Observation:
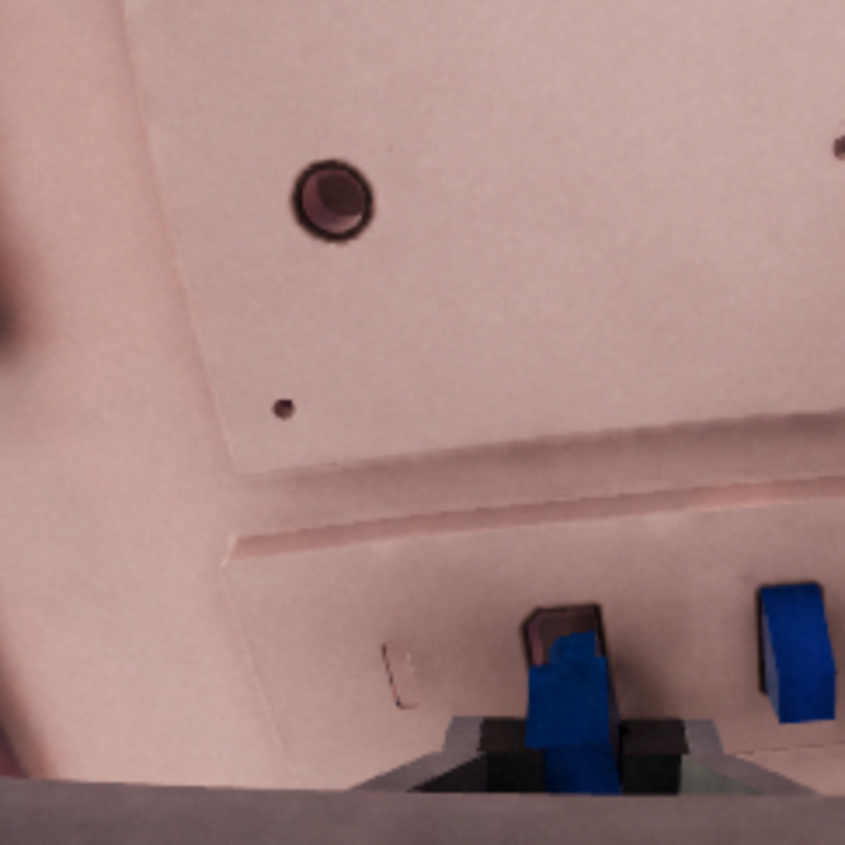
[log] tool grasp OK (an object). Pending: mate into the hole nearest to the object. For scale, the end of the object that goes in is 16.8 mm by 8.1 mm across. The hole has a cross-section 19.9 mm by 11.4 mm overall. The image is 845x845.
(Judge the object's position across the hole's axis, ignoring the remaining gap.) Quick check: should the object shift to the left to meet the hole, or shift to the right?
It should shift to the left.
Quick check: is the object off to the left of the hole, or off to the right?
It's off to the right.
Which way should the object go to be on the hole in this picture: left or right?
left
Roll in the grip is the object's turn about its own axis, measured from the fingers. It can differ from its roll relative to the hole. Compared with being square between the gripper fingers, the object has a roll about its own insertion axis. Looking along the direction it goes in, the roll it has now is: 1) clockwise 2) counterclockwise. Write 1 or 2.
2
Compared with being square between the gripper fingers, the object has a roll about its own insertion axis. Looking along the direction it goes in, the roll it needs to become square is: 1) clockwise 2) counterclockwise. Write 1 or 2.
1
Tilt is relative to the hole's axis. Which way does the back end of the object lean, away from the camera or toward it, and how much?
Away from the camera, 6 degrees.
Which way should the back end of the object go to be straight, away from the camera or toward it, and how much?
Toward the camera, 6 degrees.
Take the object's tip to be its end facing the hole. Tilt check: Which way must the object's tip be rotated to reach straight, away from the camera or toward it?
The tip must be rotated 6° away from the camera.
